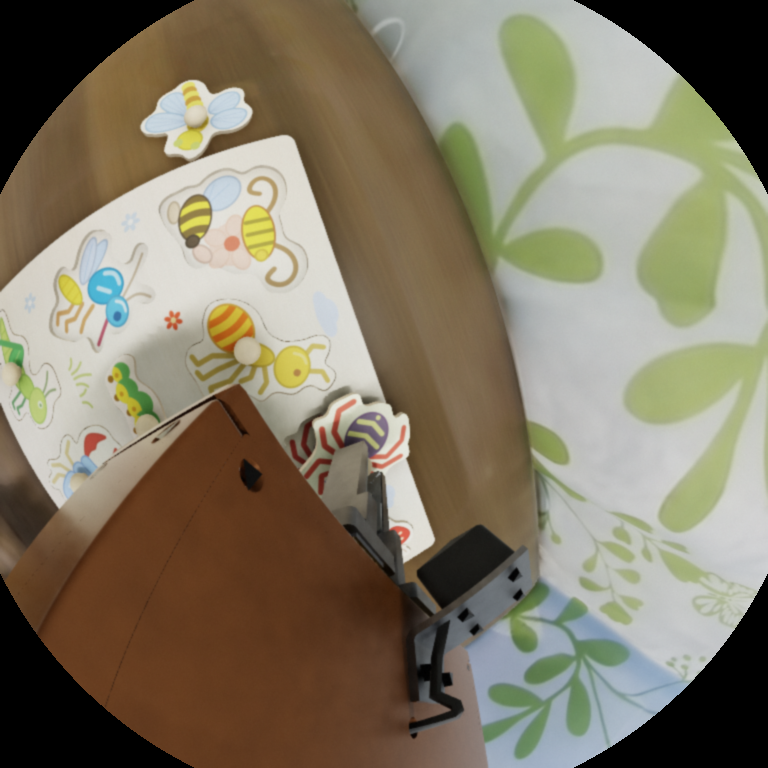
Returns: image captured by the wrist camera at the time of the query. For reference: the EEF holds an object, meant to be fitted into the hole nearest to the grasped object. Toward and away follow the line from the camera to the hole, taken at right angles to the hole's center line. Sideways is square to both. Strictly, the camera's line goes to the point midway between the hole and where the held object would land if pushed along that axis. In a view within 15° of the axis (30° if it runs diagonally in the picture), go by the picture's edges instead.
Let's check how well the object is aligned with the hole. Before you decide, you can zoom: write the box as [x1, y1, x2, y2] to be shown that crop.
[230, 340, 460, 570]
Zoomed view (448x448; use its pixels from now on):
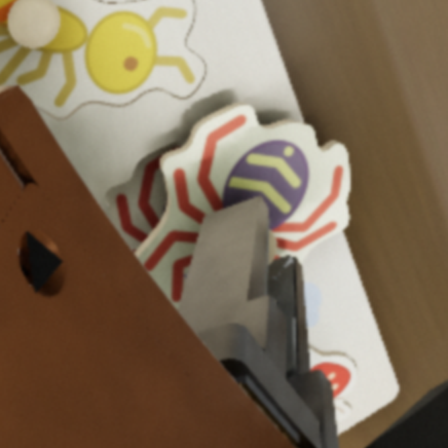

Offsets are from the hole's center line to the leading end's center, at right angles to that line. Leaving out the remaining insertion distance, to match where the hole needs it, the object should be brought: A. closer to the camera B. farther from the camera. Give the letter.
B

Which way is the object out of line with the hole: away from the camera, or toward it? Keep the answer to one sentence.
It is out of line toward the camera.

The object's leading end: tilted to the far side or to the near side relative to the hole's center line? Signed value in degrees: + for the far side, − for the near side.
0.2

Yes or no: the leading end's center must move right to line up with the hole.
no

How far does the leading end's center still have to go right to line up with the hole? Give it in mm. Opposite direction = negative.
-18

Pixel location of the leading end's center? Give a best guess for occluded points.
(247, 217)

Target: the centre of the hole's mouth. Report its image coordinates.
(192, 247)

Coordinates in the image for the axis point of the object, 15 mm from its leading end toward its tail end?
(268, 240)

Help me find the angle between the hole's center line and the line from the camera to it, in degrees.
31.5°

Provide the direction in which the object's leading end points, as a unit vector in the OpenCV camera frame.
[-0.43, -0.20, 0.88]

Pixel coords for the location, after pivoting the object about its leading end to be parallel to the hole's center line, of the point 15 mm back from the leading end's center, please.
(267, 241)

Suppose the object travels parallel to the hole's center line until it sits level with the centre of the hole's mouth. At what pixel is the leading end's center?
(234, 202)

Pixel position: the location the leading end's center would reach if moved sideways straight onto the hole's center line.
(202, 264)

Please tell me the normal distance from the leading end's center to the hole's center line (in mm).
18 mm
